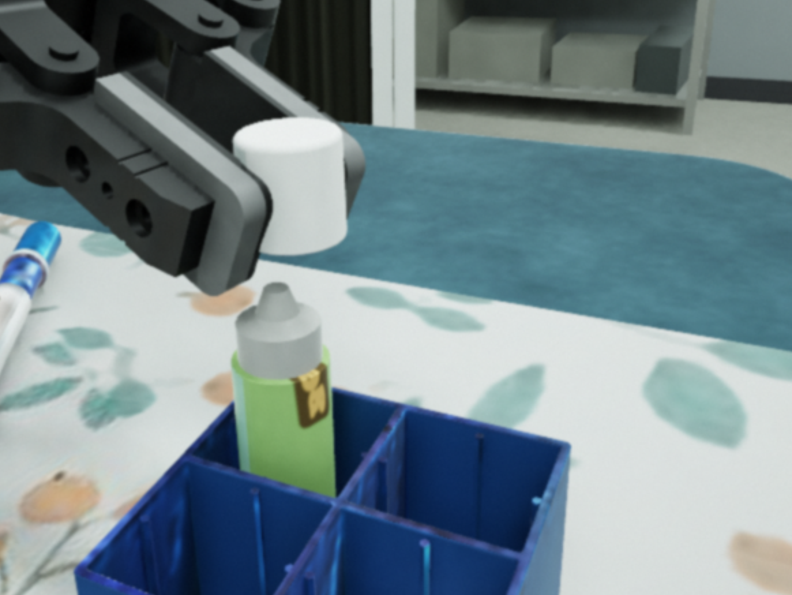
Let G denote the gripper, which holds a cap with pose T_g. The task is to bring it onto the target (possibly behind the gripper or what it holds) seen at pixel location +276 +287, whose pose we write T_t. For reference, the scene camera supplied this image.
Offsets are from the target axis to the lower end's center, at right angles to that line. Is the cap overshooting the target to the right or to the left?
right
